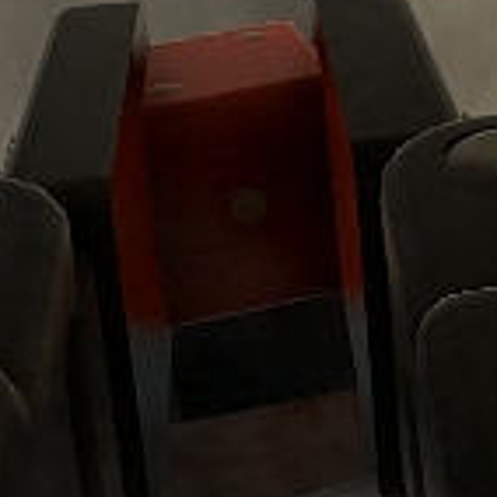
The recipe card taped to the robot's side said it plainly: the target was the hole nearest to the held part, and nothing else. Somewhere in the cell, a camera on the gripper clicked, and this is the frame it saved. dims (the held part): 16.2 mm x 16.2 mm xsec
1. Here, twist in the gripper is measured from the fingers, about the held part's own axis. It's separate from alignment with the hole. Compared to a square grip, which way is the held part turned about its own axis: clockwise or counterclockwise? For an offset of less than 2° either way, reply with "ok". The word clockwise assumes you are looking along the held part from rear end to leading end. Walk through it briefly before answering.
Across its leading end, its midline runs from (132, 292) to (342, 247)
Square in the fingers, that would run from (131, 283) to (346, 256)
So it's rolled about 12° counterclockwise
So: counterclockwise
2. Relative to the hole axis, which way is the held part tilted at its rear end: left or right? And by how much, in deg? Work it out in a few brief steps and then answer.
Leading end at (238, 269)
10 mm back along its center line: (221, 142)
If it were straight, that would be at (208, 145)
The difference has a component of 14.2 px right
At about 13.76 px/mm, that's 14.2 / 13.76 = 1.0 mm
Its rear end leans asin(1.0 / 10) = 6° that way, so its leading end points left
So: right, 6°
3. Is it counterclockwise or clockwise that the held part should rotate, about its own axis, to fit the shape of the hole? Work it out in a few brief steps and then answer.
Across its leading end, its midline runs from (132, 292) to (342, 247)
Matched to the hole, that would run from (132, 280) to (346, 258)
So it's rolled about 15° counterclockwise
So: clockwise
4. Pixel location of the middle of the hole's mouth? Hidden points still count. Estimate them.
(261, 346)
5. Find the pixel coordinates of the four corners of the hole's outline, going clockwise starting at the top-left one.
(156, 313), (373, 270), (383, 384), (133, 432)
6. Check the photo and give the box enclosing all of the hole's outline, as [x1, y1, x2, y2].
[133, 270, 383, 432]
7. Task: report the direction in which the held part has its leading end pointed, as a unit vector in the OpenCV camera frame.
[0.12, 0.97, 0.19]
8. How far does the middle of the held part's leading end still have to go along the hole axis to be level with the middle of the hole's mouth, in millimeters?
6.4 mm
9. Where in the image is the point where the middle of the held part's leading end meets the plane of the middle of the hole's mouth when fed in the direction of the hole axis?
(258, 347)
